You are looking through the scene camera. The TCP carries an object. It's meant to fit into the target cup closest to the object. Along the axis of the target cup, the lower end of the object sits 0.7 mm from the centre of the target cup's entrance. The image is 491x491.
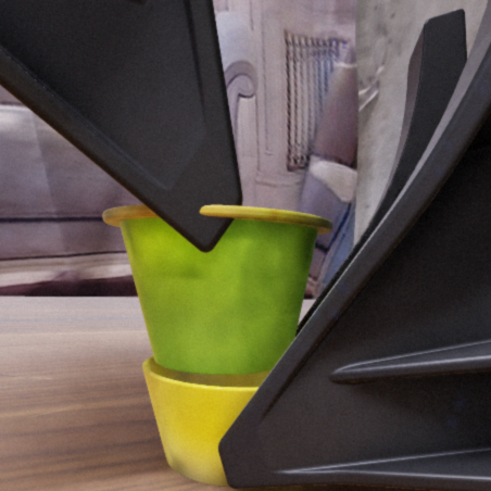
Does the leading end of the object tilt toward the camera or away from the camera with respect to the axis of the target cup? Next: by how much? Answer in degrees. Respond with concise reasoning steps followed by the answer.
If it were straight, the object would be seen about 77° from end-on
It's seen about 77° from end-on
Its top leans 77 - 77 = 0°
Final answer: 0 degrees
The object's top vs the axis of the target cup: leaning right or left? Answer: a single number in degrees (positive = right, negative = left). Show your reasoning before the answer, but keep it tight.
Leading end at [223, 357]
30 mm back along its center line: [221, 244]
If it were straight, that would be at [224, 244]
The difference has a component of 2.3 px left
At about 3.86 px/mm, that's 2.3 / 3.86 = 0.6 mm
Its top leans asin(0.6 / 30) = 1° that way, so its leading end points right
Final answer: -1
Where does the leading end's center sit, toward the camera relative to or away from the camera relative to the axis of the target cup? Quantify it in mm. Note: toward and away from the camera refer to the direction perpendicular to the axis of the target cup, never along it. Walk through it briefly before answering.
Leading end at [223, 357], target cup at [238, 362]
Gap along the axis ≈ 0.7 mm
Pushed straight in, it lands at [223, 359]
Its miss has a component of 2.5 px away from the camera
Scale that way ≈ 0.8 px/mm
Offset = 2.5 / 0.8 = 3.1 mm
Final answer: 3.1 mm away
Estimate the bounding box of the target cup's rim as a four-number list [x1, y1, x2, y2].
[147, 346, 324, 388]
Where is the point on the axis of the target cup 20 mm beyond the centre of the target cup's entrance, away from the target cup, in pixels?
[239, 288]
